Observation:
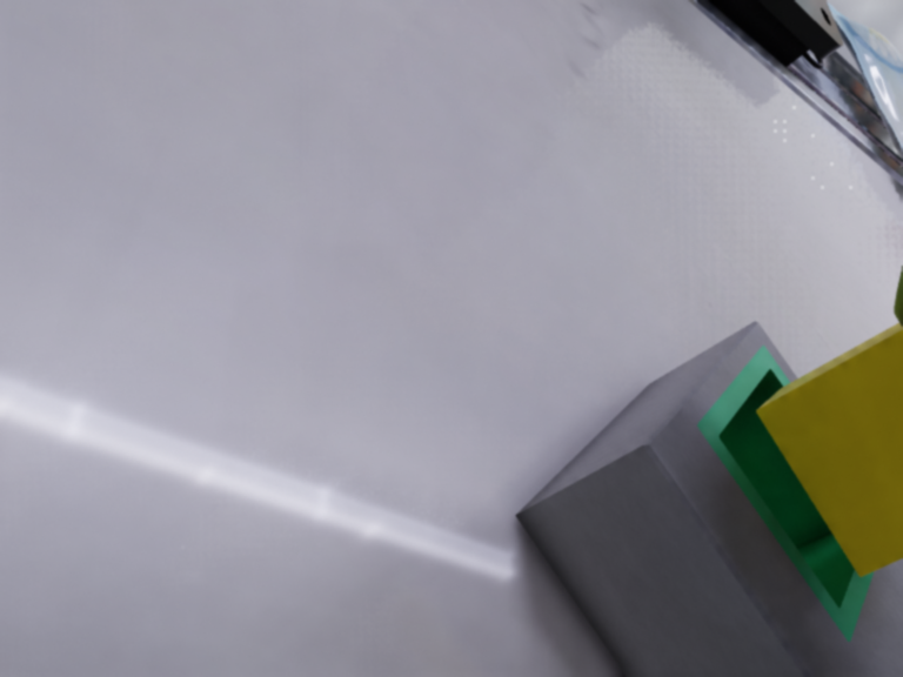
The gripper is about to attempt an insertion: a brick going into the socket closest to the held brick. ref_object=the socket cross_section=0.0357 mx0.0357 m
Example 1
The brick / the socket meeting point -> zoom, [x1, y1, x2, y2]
[423, 197, 903, 677]
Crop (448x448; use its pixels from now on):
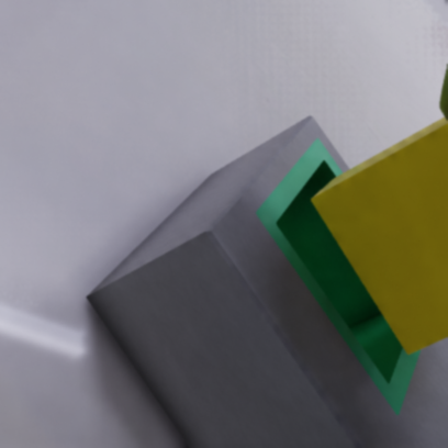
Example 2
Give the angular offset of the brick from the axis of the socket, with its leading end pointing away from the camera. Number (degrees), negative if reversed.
-12
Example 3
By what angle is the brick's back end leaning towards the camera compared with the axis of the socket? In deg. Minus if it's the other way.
-12
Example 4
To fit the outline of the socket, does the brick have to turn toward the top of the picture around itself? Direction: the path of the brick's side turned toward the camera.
No
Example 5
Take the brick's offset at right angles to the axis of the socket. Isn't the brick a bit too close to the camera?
Yes
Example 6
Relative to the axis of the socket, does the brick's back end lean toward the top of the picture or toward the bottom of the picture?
Up
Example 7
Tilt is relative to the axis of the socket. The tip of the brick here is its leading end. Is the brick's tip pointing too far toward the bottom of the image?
Yes
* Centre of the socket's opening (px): x=353, y=262
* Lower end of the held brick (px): x=367, y=258
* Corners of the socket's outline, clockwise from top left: x=324, y=159, x=421, y=297, x=388, y=384, x=275, y=223
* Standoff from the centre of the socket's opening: 3.7 mm
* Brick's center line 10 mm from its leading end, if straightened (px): x=413, y=237
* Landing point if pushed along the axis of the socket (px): x=351, y=266
